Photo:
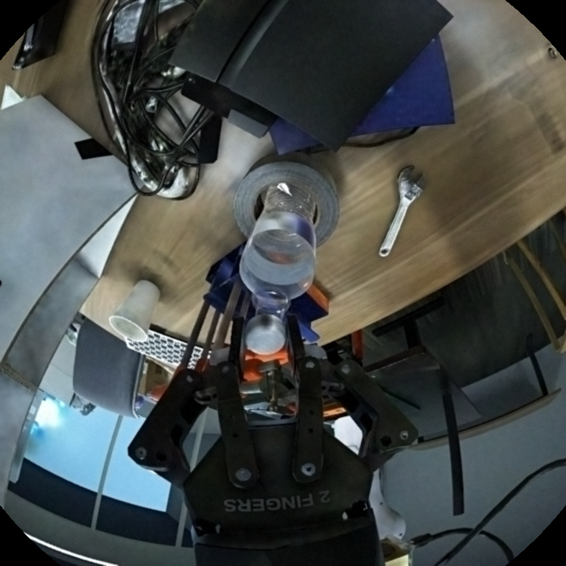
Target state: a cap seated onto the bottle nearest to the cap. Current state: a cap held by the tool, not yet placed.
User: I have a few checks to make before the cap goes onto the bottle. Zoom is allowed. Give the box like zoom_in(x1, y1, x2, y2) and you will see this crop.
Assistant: zoom_in(210, 280, 310, 380)
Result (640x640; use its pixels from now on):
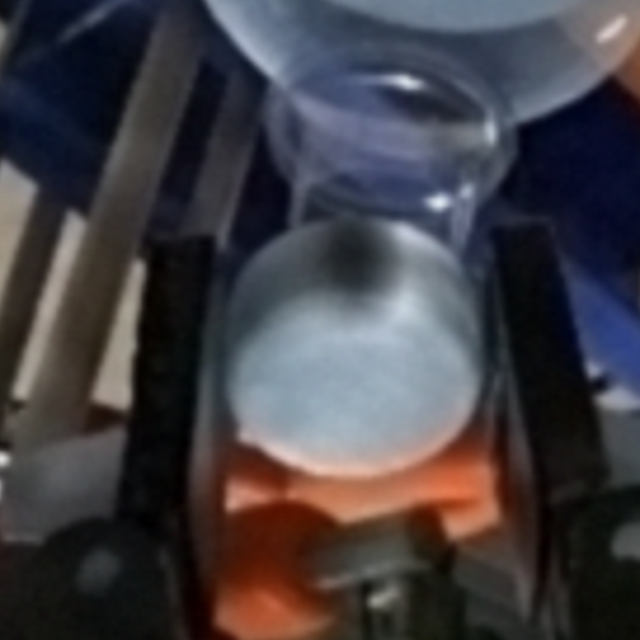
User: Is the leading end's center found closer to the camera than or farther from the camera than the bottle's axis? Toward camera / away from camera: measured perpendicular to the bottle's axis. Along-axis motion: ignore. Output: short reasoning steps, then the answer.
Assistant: Leading end at (352,316), bottle at (379,221)
Gap along the axis ≈ 15.5 mm
Pushed straight on, it lands at (372,202)
Its miss has a component of 17.6 px closer to the camera
Scale that way ≈ 5.35 px/mm
Offset = 17.6 / 5.35 = 3.3 mm
Answer: closer
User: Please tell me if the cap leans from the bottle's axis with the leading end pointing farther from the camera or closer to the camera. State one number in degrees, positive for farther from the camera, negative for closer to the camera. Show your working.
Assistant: If it were straight, the cap would be seen about 57° from end-on
It's seen about 41° from end-on
Its tail end leans 57 - 41 = 16° closer to the camera, so its leading end points farther from the camera
Answer: 16
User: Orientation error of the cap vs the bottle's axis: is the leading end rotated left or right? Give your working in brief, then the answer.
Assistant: Leading end at (352,316)
10 mm back along its center line: (355,381)
If it were straight, that would be at (339,396)
The difference has a component of 13.9 px right
At about 9.85 px/mm, that's 13.9 / 9.85 = 1.4 mm
Its tail end leans asin(1.4 / 10) = 8° that way, so its leading end points left
Answer: left
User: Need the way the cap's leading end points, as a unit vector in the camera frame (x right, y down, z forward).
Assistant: [-0.09, -0.51, 0.86]
